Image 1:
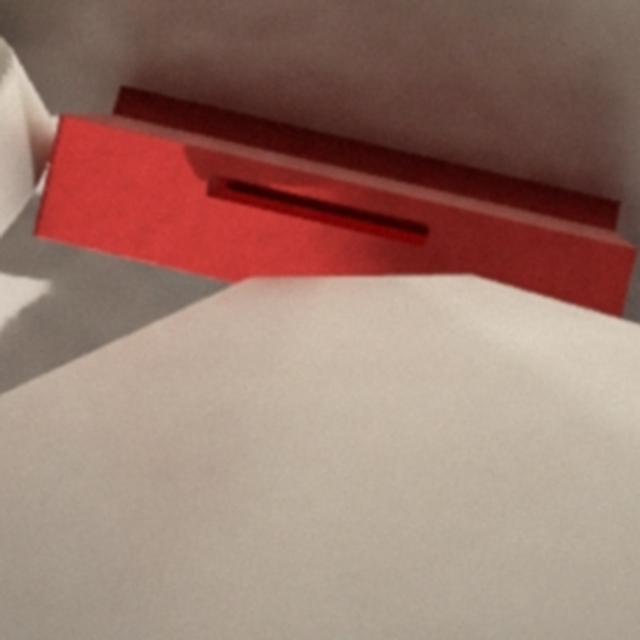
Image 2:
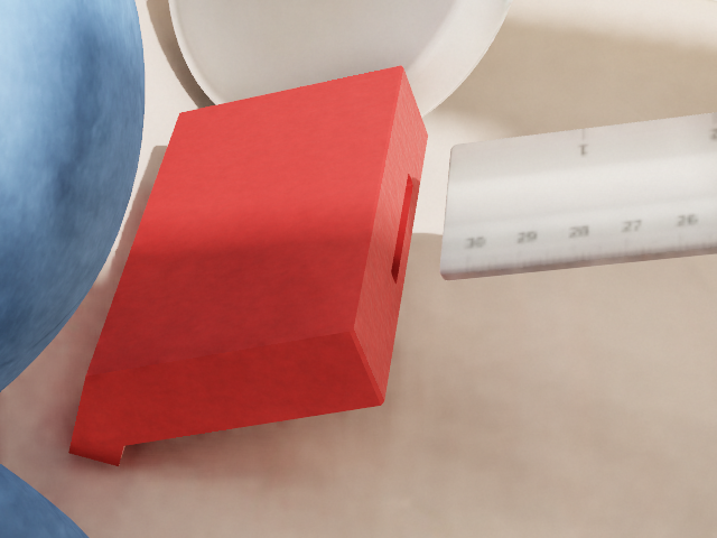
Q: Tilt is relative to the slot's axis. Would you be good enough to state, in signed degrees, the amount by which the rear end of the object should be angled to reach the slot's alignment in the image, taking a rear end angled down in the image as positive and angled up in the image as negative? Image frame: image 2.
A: -4°
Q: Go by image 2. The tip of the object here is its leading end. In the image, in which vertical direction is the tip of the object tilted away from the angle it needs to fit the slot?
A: Up
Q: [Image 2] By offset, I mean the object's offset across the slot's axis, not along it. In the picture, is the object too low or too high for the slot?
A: It's too high in the picture.
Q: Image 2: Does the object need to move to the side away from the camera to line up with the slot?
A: Yes
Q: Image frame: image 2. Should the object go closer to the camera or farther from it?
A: Farther
